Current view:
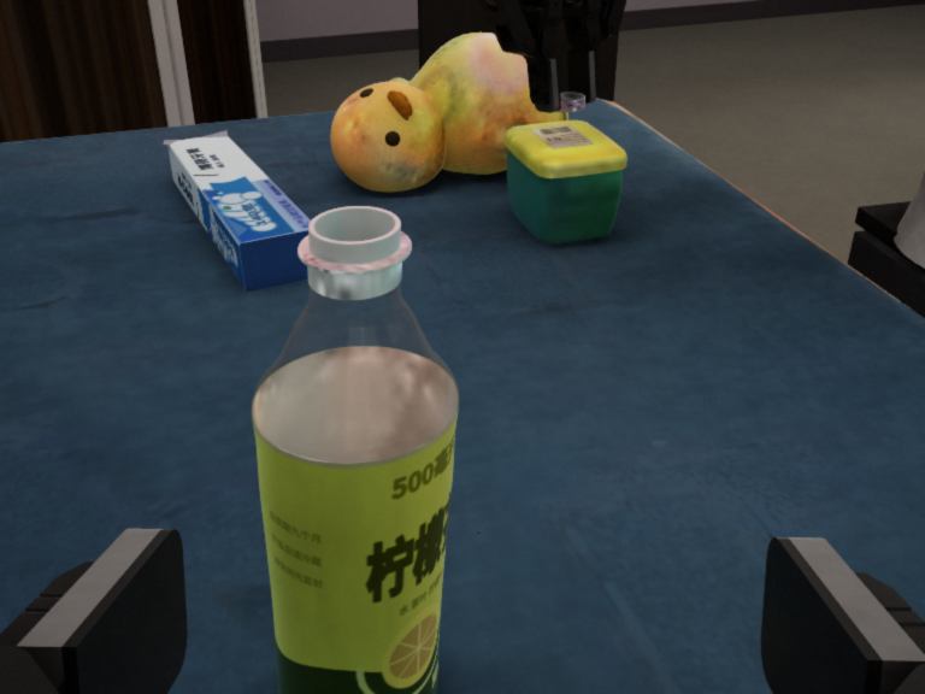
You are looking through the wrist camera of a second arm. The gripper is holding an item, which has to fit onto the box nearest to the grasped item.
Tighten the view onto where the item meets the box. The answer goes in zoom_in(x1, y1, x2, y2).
zoom_in(500, 40, 670, 210)
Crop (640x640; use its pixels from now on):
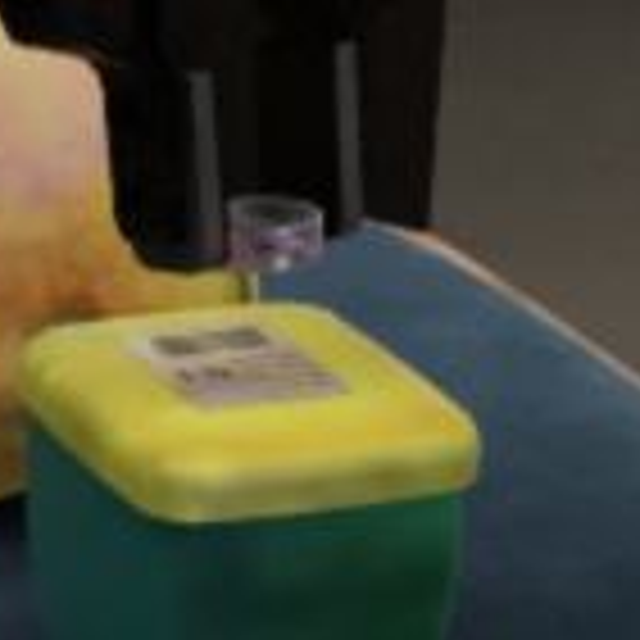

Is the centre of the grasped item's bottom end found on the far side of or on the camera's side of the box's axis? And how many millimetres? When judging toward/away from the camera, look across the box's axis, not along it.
Can't tell exactly from this view: somewhere between 8.0 mm to the camera's side and 3.0 mm to the far side. I'd look again from closer, or from another side.

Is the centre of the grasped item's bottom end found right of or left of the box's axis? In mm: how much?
0.1 mm left

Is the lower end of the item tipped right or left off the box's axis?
right
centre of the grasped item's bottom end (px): (249, 255)
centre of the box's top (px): (243, 367)
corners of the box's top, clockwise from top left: (40, 325), (305, 296), (459, 411), (175, 445)
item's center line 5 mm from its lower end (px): (249, 229)
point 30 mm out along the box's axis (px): (251, 218)
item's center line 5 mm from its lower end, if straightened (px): (250, 230)
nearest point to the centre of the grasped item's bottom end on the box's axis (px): (250, 252)
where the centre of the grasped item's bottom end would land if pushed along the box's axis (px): (243, 370)
